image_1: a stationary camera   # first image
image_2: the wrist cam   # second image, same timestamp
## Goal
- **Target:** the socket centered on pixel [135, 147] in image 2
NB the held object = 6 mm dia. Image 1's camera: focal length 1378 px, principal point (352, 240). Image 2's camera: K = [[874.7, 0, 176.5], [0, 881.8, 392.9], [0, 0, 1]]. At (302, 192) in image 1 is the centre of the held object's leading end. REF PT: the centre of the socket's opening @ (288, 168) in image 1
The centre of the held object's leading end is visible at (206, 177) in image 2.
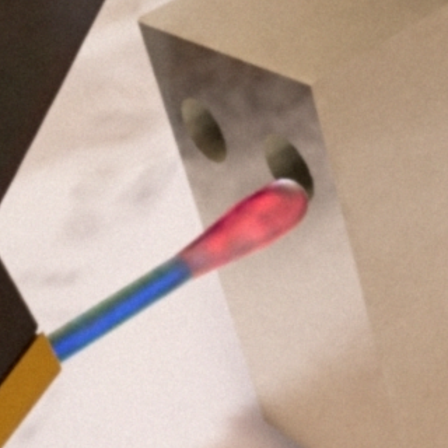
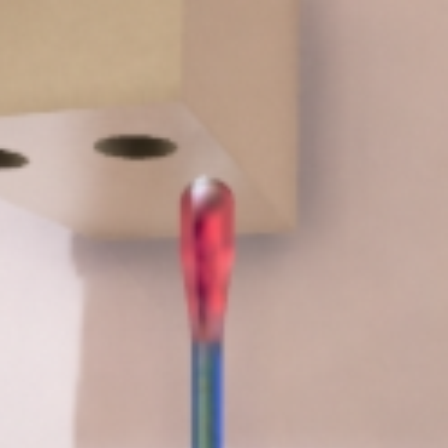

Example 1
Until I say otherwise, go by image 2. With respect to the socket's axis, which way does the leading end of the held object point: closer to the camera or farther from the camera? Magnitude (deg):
0°

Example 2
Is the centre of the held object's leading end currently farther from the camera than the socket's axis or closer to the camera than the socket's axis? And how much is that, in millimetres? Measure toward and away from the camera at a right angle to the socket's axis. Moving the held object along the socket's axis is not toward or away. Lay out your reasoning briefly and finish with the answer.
Image 2: leading end at (206, 177), socket at (135, 147)
Image 1: leading end at (302, 192), socket at (288, 168)
Let g be the gap along the axis, d the offset away from image 2's camera, and s the offset to the right in image 2
s ≈ 7.9 mm
In image 2 it looks 2.9 mm out along the axis: 0.96 g + 0.26 d - 0.01 s = 2.9
In image 1 it looks 3.2 mm across the axis (down is positive): 0.64 d + 0.77 s = 3.2
Solving: g = 4.3 mm, d = -4.5 mm
Answer: 4.5 mm closer

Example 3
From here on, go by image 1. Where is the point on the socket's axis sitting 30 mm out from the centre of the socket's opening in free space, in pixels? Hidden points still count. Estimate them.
(88, 291)

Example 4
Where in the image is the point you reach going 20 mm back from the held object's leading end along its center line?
(166, 278)

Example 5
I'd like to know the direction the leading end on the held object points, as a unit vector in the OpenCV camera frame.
[0.74, -0.49, 0.47]

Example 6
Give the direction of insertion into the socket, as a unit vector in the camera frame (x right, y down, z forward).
[0.74, -0.49, 0.46]

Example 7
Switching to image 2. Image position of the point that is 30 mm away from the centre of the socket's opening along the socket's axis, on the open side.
(134, 414)

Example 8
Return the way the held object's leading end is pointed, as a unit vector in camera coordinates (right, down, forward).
[0.00, -1.00, 0.00]

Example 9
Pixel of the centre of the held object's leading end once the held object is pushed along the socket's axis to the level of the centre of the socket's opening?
(207, 137)

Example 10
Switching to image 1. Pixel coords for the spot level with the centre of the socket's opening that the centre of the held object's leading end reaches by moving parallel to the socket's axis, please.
(330, 175)
